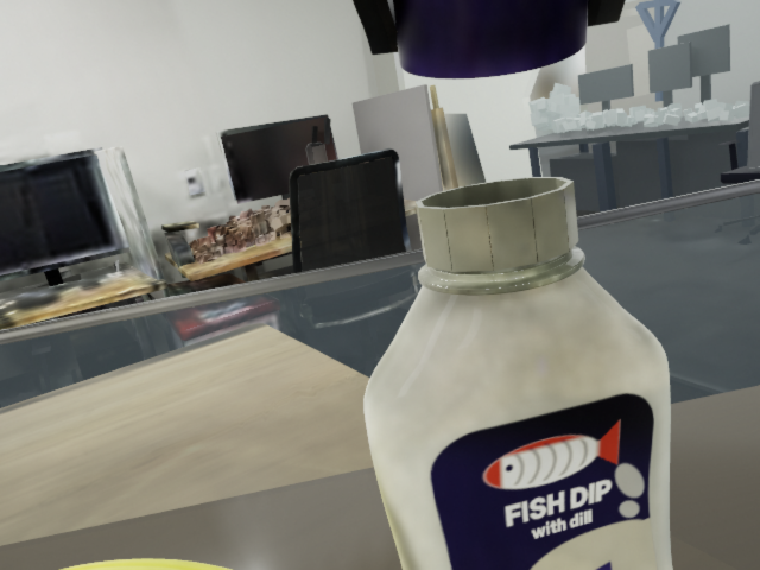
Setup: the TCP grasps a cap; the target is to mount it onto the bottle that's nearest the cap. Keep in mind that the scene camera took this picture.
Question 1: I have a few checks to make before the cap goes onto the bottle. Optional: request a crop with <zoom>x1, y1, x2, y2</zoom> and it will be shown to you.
<zoom>280, 0, 670, 390</zoom>
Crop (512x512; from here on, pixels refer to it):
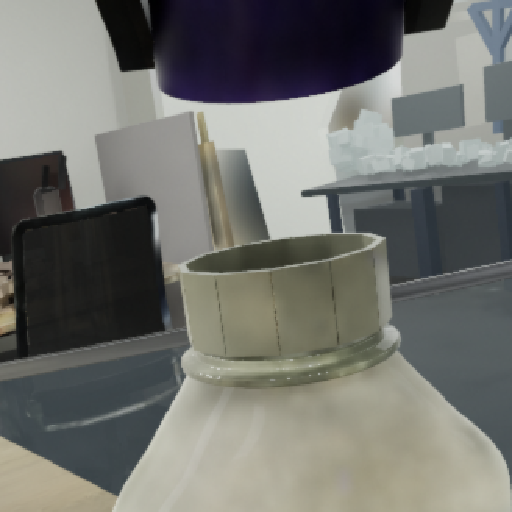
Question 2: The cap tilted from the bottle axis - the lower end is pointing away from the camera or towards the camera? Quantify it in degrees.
16° away
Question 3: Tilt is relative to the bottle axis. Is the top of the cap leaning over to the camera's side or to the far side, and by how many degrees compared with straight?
To the camera's side, 16 degrees.
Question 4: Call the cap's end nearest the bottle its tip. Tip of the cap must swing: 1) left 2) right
2
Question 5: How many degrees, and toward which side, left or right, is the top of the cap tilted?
3 degrees, right
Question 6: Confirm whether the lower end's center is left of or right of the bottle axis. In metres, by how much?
0.0038 m right
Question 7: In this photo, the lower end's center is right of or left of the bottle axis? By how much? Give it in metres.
0.0038 m right
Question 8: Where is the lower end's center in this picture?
(278, 68)
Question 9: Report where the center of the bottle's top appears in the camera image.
(277, 251)
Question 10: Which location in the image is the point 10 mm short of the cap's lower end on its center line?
(274, 4)
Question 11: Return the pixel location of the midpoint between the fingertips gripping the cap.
(272, 2)
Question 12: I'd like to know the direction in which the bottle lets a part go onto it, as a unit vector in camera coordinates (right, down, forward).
[0.16, 0.95, 0.27]
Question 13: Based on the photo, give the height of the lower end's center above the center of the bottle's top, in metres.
0.0304
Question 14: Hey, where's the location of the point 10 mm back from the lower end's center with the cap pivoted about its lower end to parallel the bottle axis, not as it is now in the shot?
(271, 4)
